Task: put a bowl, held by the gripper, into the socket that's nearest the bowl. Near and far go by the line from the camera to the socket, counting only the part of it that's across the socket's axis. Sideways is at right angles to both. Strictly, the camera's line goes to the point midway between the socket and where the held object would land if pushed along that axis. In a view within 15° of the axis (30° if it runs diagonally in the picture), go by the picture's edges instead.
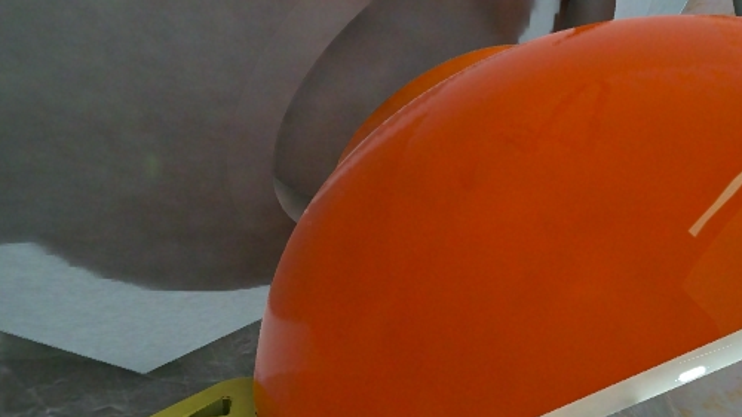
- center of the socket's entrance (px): [444, 128]
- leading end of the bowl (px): [445, 151]
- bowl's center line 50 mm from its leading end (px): [569, 359]
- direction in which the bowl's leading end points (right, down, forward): [-0.36, -0.84, 0.40]
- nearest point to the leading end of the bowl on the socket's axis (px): [461, 153]
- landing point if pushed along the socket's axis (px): [427, 126]

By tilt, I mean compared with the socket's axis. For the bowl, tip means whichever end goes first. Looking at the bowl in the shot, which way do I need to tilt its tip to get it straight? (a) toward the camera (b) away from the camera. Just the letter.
a

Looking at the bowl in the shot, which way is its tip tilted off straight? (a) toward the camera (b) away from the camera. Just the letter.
b

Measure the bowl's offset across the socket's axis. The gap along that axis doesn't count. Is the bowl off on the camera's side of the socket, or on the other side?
the camera's side

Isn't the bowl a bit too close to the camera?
Yes

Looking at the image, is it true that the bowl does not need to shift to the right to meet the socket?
No

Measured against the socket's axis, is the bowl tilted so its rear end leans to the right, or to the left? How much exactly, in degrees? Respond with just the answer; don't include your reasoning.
left, 3°

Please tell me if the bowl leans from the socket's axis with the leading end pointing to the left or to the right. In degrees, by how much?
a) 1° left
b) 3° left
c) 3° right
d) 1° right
c
